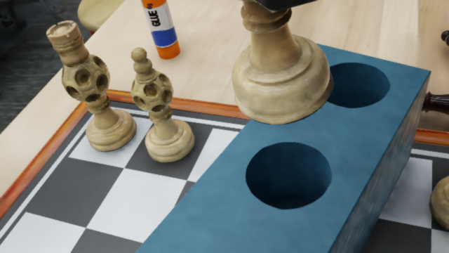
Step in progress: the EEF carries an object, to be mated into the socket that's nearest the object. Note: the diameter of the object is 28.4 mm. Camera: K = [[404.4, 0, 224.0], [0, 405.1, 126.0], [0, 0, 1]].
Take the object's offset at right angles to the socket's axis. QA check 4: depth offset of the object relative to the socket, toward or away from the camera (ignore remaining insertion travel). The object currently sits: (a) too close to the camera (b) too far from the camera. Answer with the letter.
b

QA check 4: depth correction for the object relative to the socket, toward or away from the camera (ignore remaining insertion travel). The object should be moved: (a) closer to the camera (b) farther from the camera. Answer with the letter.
a

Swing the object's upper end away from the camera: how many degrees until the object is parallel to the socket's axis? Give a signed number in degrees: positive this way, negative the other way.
4.0

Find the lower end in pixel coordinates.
(283, 89)

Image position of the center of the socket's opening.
(287, 172)

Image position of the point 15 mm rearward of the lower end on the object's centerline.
(274, 49)

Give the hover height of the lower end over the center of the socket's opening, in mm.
35.5 mm

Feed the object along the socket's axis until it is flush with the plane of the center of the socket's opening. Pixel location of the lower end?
(288, 166)

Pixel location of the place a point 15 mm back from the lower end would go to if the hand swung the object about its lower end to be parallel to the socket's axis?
(280, 46)
